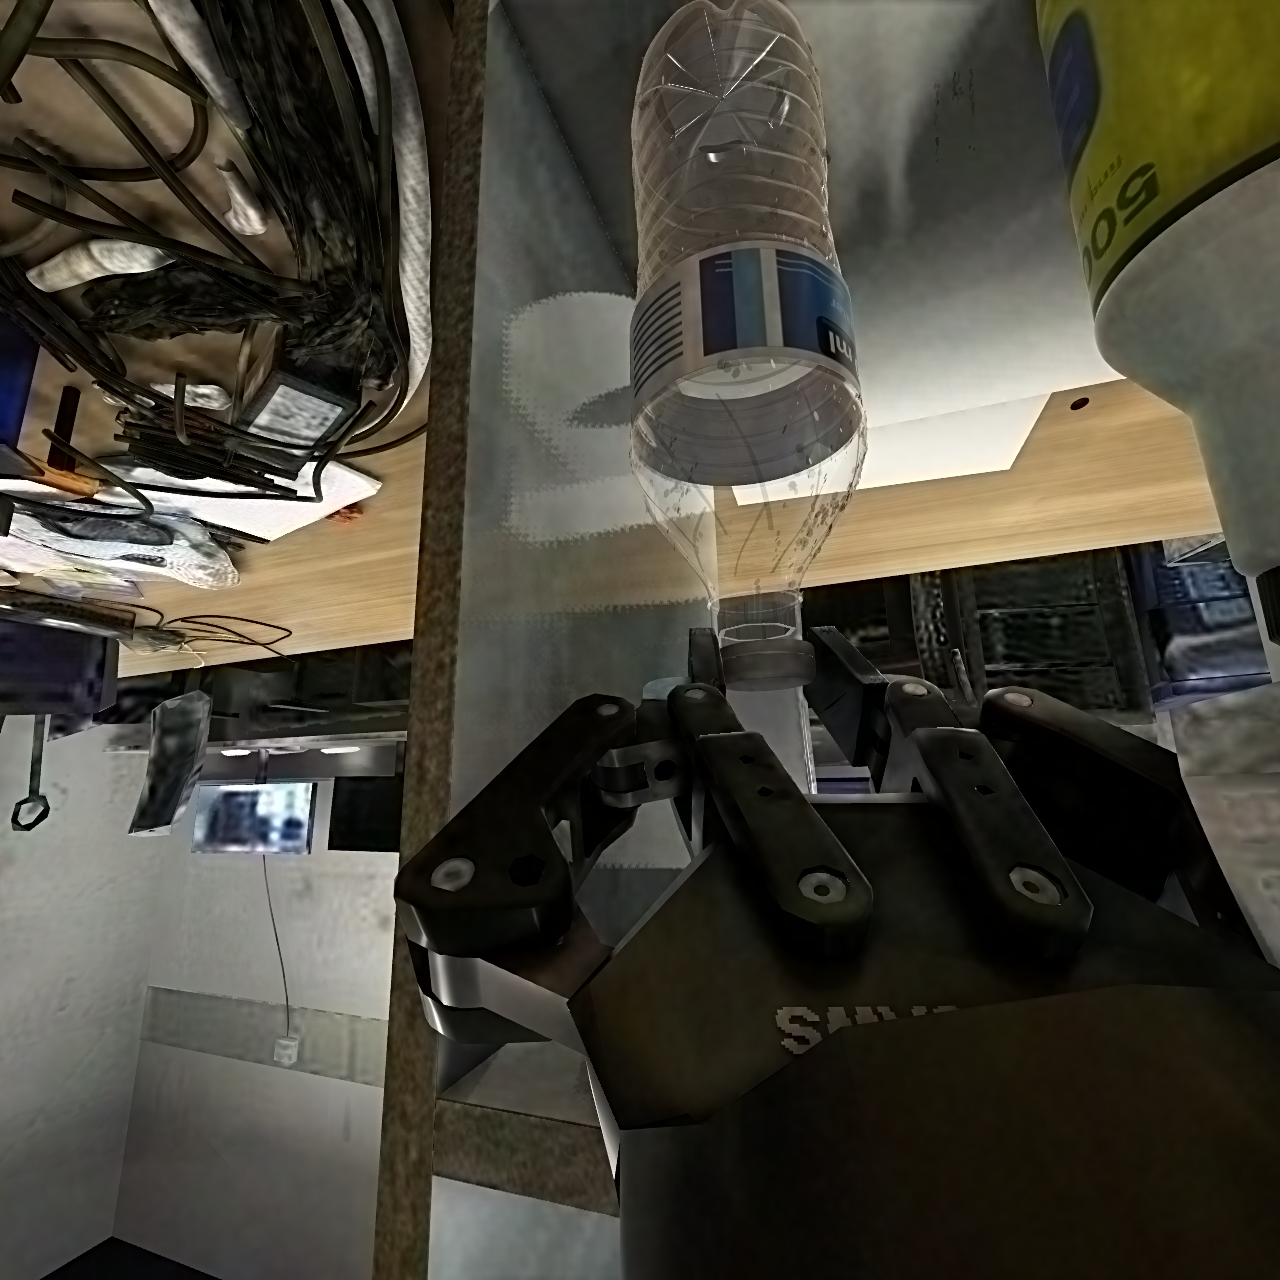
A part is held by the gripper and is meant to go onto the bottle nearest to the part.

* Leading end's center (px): [763, 650]
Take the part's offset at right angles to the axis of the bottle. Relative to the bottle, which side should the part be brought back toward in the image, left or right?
Left
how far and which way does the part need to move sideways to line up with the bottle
2 mm left
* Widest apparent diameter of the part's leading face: 99 px
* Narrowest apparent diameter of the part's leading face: 20 px
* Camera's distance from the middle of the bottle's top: 16.5 cm
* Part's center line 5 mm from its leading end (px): [765, 668]
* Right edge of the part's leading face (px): [813, 646]
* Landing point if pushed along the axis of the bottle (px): [762, 634]
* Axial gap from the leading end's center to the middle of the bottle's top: 4 mm
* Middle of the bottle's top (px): [756, 632]
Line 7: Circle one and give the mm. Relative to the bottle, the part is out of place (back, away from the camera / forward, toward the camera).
Back, away from the camera, 3 mm
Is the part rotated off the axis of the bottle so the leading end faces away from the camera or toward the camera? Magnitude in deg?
1 degree away
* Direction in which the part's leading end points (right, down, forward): [-0.03, -0.97, 0.24]
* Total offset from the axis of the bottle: 3 mm
